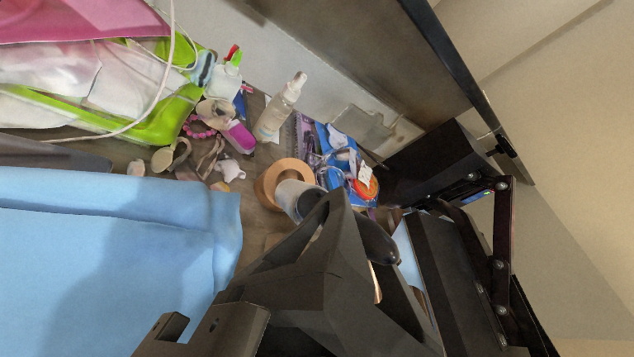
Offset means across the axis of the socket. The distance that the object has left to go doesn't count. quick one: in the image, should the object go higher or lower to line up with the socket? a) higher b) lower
a

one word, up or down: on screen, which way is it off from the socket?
down

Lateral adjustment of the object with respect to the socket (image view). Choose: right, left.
Right

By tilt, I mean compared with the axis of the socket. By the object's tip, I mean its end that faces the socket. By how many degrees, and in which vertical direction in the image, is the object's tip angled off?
4° up

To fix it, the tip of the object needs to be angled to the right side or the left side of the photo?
It needs to be angled to the right side.
